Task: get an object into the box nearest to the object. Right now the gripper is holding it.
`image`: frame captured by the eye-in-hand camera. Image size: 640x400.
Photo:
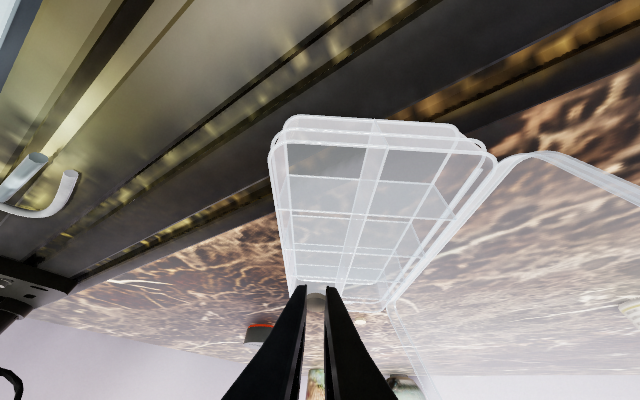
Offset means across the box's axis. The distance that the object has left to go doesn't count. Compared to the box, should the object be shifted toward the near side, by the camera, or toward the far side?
Toward the near side, 17 mm.
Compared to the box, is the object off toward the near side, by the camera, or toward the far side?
Toward the far side, 17 mm.
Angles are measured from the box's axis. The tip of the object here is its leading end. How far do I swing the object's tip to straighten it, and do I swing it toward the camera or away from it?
12°, toward the camera
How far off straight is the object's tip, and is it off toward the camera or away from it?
12°, away from the camera
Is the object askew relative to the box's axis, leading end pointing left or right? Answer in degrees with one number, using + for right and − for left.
1
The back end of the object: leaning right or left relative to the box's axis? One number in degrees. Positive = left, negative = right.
1
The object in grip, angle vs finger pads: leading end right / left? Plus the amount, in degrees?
right, 2 degrees
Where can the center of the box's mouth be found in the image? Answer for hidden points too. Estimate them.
(317, 265)
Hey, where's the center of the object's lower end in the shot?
(316, 297)
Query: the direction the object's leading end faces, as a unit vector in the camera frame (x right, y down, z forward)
[0.05, -0.51, 0.86]
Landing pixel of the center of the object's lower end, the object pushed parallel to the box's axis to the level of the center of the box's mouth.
(317, 281)
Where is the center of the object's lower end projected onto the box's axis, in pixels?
(316, 283)
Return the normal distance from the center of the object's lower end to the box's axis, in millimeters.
17 mm
